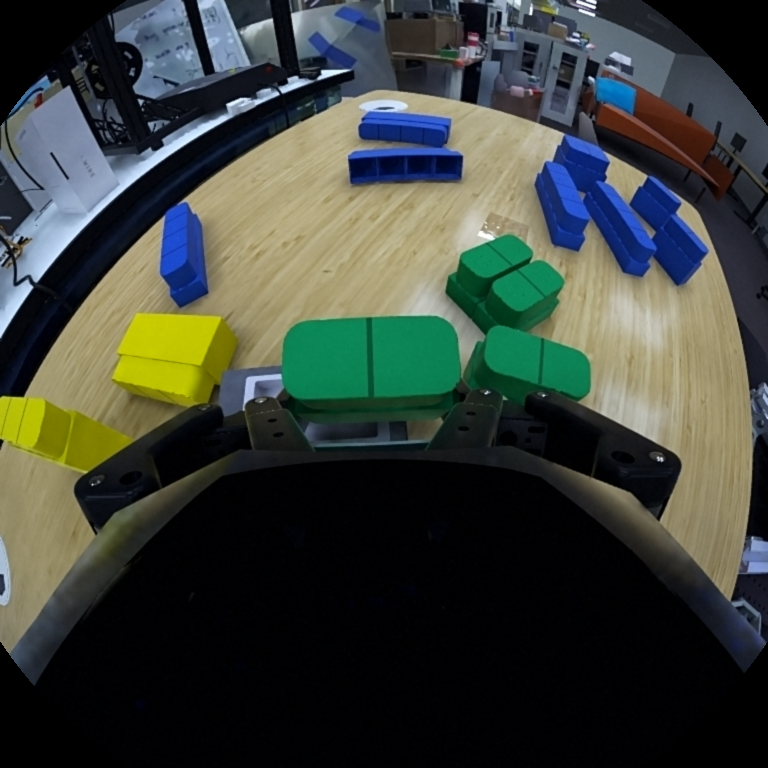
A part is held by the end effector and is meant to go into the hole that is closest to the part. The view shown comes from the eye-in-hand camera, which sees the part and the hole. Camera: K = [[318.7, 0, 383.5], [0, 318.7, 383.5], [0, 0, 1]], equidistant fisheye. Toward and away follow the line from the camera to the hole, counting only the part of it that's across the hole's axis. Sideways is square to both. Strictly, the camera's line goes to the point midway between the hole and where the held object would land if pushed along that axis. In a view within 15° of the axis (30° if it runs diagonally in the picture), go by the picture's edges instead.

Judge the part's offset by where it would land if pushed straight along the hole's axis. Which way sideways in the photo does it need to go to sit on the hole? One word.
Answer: left
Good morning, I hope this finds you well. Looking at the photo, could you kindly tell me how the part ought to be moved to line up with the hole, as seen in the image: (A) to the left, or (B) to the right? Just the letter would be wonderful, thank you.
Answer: A
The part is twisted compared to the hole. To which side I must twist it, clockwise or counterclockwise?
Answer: Counterclockwise
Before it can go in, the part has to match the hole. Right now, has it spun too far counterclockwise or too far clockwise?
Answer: clockwise
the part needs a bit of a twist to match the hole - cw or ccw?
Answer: ccw
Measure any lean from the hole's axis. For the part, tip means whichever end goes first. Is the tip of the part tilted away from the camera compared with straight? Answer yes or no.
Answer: yes
